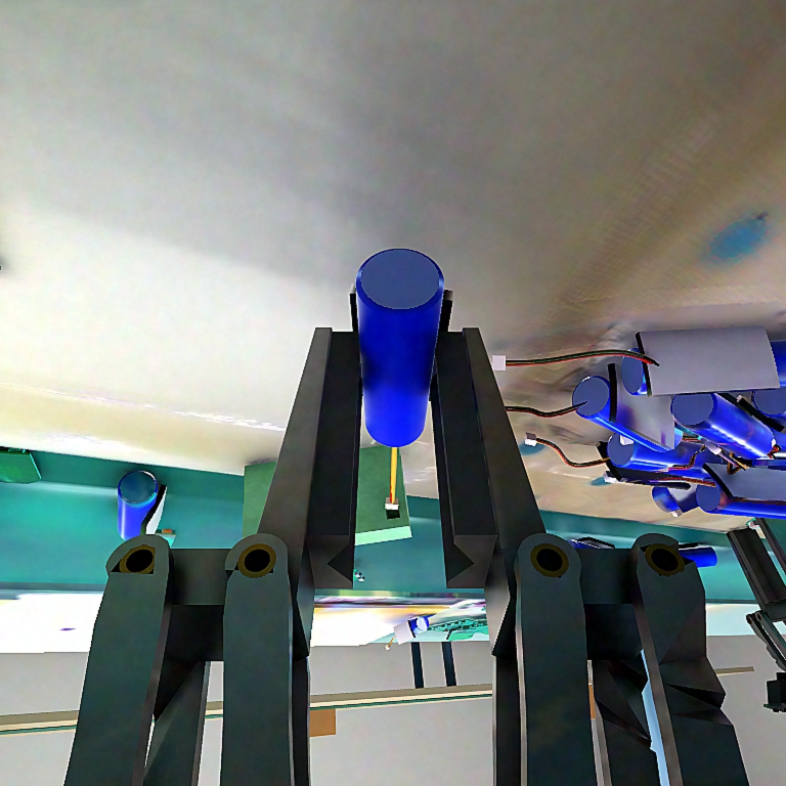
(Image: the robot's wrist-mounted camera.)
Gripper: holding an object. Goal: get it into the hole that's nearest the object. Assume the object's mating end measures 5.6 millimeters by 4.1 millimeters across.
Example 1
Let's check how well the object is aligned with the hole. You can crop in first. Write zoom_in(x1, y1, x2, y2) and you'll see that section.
zoom_in(330, 460, 440, 570)
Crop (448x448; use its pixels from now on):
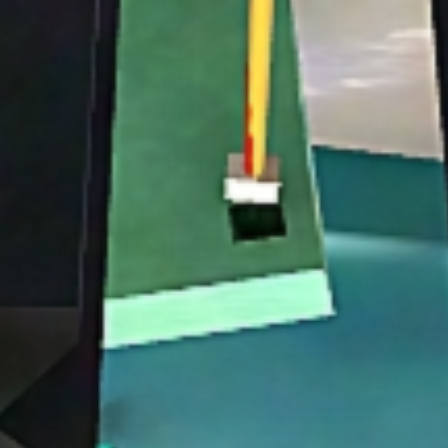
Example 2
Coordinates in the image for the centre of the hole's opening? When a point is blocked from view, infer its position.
[256, 219]
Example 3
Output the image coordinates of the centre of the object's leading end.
[252, 185]
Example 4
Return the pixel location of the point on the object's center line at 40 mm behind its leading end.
[257, 47]
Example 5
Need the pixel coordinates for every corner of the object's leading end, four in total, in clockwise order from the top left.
[228, 169], [278, 171], [277, 202], [226, 200]
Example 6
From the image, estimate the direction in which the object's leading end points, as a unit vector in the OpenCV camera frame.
[-0.01, 0.51, 0.86]
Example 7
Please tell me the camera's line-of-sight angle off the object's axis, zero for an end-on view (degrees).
19 degrees
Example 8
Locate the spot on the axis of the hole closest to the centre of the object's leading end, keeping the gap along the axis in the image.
[239, 159]
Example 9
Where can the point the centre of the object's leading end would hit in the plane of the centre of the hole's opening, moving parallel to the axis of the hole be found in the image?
[269, 244]
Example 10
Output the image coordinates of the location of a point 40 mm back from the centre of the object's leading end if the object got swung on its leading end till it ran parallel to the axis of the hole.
[210, 41]
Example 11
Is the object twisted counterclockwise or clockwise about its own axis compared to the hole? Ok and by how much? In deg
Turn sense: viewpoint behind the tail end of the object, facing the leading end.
Clockwise, 10 degrees
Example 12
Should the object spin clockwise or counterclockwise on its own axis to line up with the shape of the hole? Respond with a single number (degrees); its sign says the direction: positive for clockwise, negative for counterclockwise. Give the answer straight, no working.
-10
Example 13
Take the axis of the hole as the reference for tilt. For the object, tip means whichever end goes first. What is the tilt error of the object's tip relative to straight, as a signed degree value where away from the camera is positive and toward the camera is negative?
+3°
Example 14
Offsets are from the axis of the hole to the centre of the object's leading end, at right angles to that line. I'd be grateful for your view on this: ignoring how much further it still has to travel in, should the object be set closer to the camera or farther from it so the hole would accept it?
farther
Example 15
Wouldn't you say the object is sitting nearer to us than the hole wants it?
Yes
